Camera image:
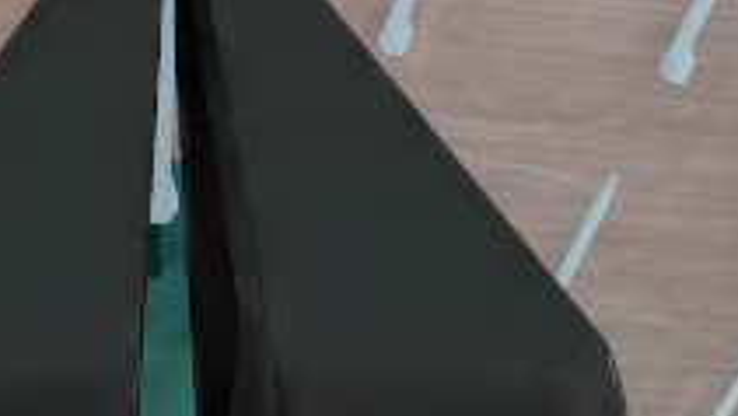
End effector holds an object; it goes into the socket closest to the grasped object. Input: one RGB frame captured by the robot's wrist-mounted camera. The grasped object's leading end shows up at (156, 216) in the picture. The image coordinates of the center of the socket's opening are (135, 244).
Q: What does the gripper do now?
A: Swing the object's rear end 4° toward the camera, pivoting on its leading end. Move the object 2.3 mm left. Then slide it straight in.
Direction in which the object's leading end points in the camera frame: [-0.04, 0.76, 0.65]
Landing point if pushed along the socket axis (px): (155, 233)
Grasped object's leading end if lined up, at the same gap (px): (135, 227)
